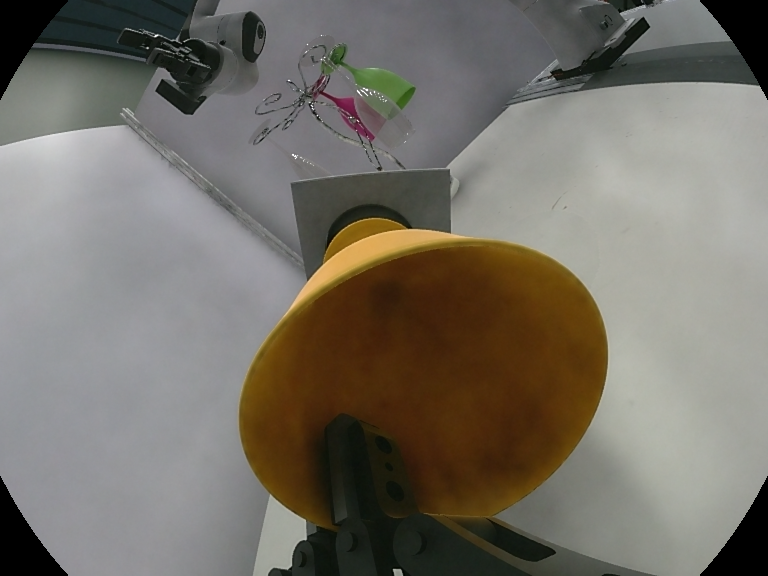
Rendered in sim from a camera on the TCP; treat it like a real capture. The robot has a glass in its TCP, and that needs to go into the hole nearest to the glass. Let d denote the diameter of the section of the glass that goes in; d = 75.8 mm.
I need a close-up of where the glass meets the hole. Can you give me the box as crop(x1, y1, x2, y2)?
crop(210, 106, 680, 576)
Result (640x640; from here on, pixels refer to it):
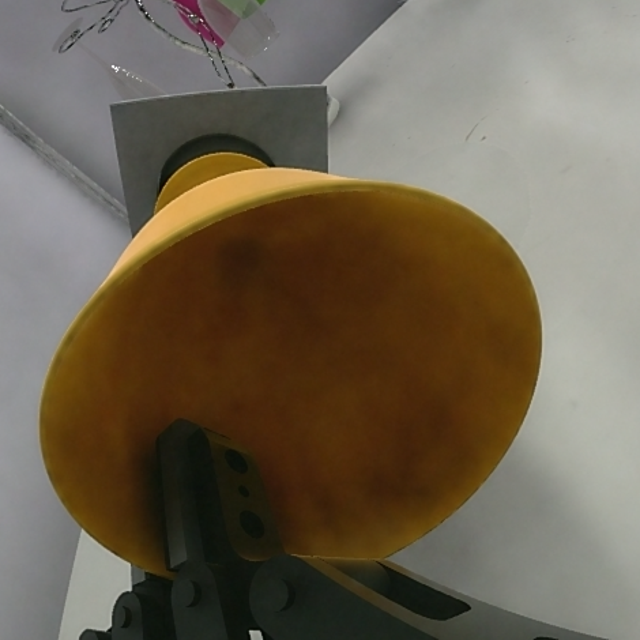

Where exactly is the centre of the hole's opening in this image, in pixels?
(219, 195)

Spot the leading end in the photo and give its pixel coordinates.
(225, 224)

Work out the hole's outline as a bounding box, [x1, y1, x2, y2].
[156, 133, 282, 251]

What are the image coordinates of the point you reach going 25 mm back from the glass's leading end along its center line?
(230, 235)

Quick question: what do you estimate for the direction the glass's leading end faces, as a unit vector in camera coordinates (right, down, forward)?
[-0.12, -0.27, 0.96]

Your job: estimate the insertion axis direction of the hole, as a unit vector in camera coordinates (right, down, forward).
[-0.02, -0.45, 0.89]

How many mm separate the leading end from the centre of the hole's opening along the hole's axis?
Unclear at this size: about 30 to 56 mm. A closer look would help.

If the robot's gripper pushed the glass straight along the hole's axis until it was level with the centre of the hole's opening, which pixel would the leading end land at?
(225, 202)

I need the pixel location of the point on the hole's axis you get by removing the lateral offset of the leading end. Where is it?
(218, 217)

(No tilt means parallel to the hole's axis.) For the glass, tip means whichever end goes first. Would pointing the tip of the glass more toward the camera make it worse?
No

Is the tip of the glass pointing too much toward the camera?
No

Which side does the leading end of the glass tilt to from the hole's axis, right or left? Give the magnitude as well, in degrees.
5.0° left

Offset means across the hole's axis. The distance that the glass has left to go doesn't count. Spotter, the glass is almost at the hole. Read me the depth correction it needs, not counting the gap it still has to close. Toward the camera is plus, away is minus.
+4.1 mm
